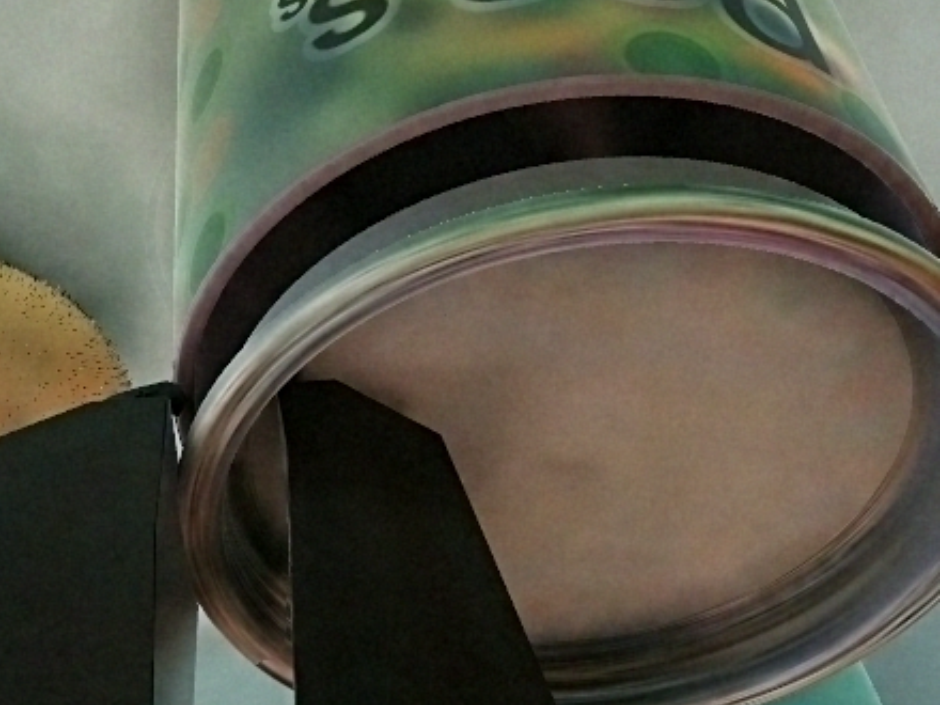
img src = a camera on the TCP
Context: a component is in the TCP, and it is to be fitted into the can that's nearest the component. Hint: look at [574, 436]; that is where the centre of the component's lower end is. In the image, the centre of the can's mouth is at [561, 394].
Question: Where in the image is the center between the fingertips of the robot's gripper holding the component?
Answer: [237, 487]
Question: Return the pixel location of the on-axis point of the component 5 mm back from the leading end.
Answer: [584, 483]
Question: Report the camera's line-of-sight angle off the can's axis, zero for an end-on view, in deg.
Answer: 49
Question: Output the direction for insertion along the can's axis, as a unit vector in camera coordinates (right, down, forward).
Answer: [-0.02, -0.70, 0.71]
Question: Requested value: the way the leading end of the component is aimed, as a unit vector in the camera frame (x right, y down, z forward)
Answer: [-0.02, -0.69, 0.72]
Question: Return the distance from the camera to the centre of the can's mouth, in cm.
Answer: 13.1 cm
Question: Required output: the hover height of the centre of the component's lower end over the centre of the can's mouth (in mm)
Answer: 1.7
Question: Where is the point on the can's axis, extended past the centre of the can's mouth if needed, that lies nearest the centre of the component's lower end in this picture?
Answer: [564, 409]
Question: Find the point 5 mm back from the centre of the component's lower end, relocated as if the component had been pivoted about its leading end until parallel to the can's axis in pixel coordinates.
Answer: [584, 484]
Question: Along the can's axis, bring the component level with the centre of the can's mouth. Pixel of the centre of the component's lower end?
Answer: [570, 421]
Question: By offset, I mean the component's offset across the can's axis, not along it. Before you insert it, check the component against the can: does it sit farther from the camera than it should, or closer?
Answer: Farther
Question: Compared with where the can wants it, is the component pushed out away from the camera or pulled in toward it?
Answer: Pushed out
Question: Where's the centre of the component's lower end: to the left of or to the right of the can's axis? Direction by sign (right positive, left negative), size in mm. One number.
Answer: 0.3
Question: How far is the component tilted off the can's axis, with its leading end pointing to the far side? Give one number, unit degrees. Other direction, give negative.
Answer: 1
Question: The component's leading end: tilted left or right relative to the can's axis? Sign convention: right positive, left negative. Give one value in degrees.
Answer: 0
